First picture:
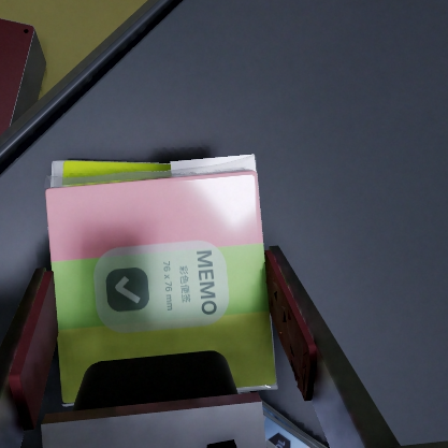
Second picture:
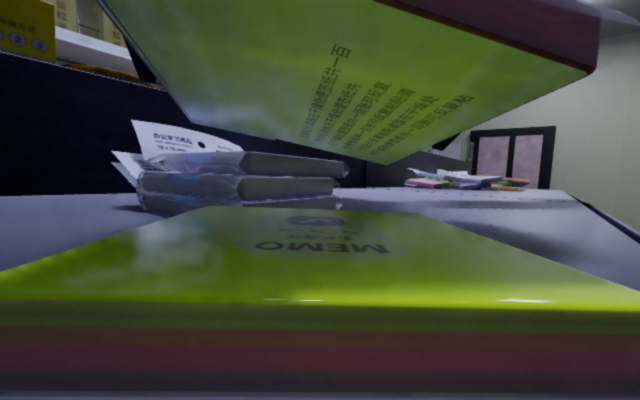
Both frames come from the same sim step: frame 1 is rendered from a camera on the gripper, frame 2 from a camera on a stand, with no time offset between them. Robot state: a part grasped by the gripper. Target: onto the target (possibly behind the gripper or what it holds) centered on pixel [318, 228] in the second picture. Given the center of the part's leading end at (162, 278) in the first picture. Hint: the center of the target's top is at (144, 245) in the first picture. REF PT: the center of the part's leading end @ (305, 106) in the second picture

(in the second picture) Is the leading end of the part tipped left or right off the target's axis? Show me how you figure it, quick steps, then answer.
Leading end at (305, 106)
10 mm back along its center line: (313, 70)
If it were straight, that would be at (307, 66)
The difference has a component of 6.1 px right
At about 3.87 px/mm, that's 6.1 / 3.87 = 1.6 mm
Its tail end leans asin(1.6 / 10) = 9° that way, so its leading end points left
Answer: Left
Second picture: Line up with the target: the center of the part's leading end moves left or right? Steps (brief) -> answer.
Leading end at (305, 106), target at (318, 228)
Gap along the axis ≈ 30.0 mm
Pushed straight on, it lands at (301, 221)
Its miss has a component of 16.6 px left
Scale that way ≈ 4.0 px/mm
Offset = 16.6 / 4.0 = 4.2 mm
Answer: Right
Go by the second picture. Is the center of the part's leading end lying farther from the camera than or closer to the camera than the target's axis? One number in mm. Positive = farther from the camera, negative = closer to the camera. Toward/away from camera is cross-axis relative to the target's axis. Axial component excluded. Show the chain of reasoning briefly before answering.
Leading end at (305, 106), target at (318, 228)
Gap along the axis ≈ 30.0 mm
Pushed straight on, it lands at (301, 221)
Its miss has a component of 7.2 px farther from the camera
Scale that way ≈ 0.7 px/mm
Offset = 7.2 / 0.7 = 10.3 mm
Answer: 10.3
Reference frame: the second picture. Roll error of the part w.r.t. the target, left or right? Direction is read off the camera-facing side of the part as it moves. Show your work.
Across its leading end, its midline runs from (142, 63) to (443, 142)
Matched to the target, that would run from (151, 73) to (452, 138)
So it's rolled about 6° right
Answer: Right
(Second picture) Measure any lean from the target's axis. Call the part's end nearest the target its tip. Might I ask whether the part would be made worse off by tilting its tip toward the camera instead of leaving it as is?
Yes
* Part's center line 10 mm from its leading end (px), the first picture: (162, 288)
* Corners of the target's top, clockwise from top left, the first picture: (61, 159), (225, 164), (228, 333), (50, 340)
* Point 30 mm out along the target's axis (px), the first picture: (152, 250)
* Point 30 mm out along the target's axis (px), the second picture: (323, 96)
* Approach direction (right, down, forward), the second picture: [-0.04, 1.00, 0.09]
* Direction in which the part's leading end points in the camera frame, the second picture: [-0.19, 0.98, -0.10]
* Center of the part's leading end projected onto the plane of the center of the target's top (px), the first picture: (152, 269)
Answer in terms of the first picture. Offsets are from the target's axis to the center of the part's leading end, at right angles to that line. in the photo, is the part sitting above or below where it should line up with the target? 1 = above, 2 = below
2
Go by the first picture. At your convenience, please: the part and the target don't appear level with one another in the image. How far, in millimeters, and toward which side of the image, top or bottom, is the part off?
Toward the bottom, 10.5 mm
